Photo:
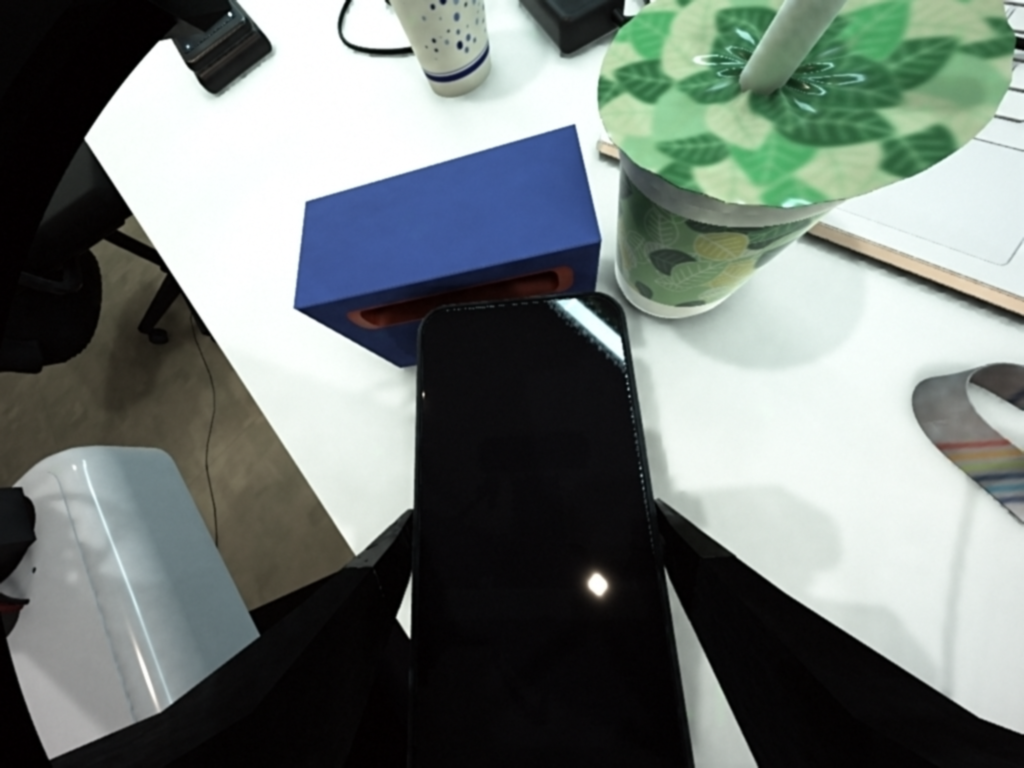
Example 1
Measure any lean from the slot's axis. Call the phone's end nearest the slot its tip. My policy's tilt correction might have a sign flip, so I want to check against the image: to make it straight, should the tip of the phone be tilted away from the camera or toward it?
The tip should be tilted away from the camera.
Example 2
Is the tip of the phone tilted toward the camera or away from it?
toward
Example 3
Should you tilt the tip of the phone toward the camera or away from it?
away
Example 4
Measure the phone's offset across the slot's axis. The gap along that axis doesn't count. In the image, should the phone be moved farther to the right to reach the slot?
No
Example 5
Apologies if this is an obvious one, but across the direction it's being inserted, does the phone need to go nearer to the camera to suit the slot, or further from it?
further
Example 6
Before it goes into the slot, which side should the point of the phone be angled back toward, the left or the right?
It should be angled back toward the left.
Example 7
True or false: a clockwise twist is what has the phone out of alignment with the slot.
True
